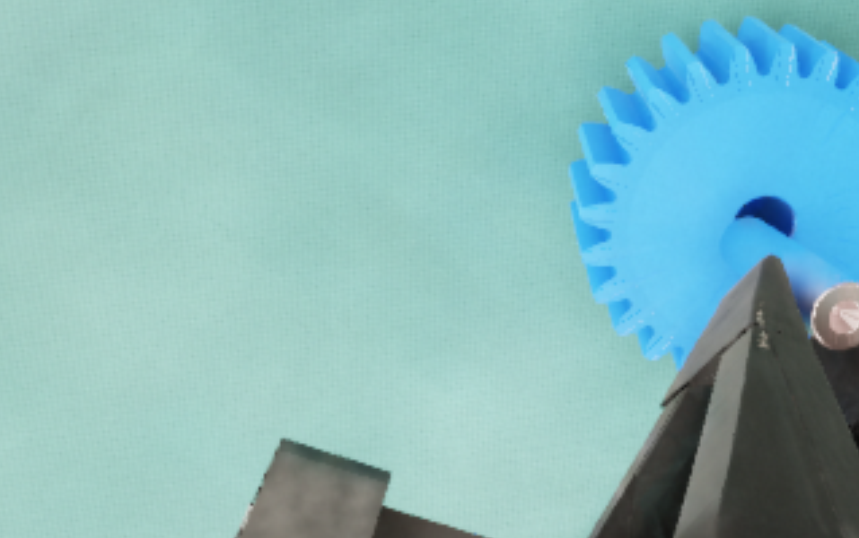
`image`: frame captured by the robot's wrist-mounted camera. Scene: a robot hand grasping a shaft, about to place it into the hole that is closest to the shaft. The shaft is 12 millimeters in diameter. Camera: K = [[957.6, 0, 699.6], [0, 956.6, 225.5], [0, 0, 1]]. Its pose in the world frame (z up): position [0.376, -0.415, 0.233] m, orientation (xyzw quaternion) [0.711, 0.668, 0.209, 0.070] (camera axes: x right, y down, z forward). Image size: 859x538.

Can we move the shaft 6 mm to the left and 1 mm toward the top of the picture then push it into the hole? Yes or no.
No. That move goes the wrong way. Swing the shaft's back end 5 degrees to the left and 9 degrees toward the bottom of the picture, pivoting on its leading end. Move the shaft 6 mm to the right and 1 mm toward the top of the picture. Then slide it straight in.

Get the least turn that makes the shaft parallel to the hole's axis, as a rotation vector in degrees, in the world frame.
[5, 9, 0]

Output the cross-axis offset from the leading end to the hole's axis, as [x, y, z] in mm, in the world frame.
[-0.7, 5.9, 0.0]

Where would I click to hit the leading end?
(745, 243)

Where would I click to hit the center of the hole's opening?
(764, 226)

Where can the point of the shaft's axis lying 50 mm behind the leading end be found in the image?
(845, 317)

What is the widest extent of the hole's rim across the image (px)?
62 px

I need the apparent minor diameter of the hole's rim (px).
54 px

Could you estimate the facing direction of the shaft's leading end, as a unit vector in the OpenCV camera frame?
[-0.28, -0.23, 0.93]

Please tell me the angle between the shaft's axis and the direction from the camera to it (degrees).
24 degrees

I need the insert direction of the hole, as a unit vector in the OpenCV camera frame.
[-0.21, -0.38, 0.90]

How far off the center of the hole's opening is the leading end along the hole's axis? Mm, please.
6 mm

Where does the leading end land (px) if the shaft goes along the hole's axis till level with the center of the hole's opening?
(738, 232)
